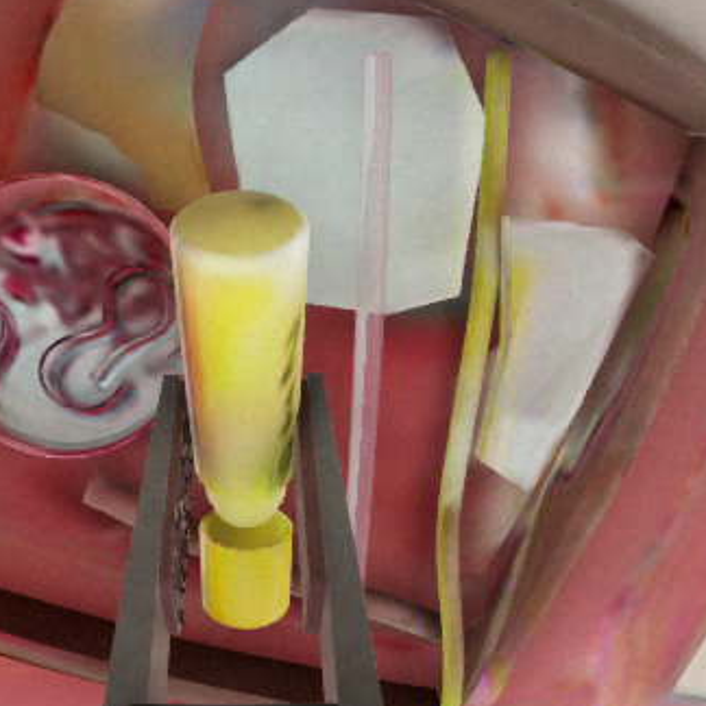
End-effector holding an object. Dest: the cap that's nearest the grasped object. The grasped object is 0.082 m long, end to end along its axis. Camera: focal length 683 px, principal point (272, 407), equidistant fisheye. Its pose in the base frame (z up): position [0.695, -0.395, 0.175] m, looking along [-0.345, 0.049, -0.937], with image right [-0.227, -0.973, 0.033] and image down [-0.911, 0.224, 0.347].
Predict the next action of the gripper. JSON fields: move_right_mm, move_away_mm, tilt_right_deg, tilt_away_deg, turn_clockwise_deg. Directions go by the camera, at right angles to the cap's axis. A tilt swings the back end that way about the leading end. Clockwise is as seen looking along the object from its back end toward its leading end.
{"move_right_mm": 0.0, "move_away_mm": -1.7, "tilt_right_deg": 1, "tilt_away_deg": 26, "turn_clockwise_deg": 0}

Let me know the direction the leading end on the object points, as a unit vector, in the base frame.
[-0.87, 0.20, -0.46]

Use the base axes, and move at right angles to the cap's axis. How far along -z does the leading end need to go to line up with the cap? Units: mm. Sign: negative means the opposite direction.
-1.7

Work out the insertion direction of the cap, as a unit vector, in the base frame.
[-0.97, 0.25, -0.02]

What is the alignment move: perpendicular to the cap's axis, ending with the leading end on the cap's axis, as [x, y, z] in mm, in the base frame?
[0.0, 0.0, 1.7]
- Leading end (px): (246, 499)
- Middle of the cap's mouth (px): (246, 526)
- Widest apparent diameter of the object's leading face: 67 px
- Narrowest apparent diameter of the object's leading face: 55 px
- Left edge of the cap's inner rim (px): (205, 526)
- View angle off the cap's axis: 58°
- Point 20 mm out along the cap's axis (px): (246, 457)
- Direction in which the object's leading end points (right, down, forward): [-0.01, 0.67, 0.74]
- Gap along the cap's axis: 7.3 mm
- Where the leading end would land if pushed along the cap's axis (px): (246, 523)
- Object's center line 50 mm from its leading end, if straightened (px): (247, 307)
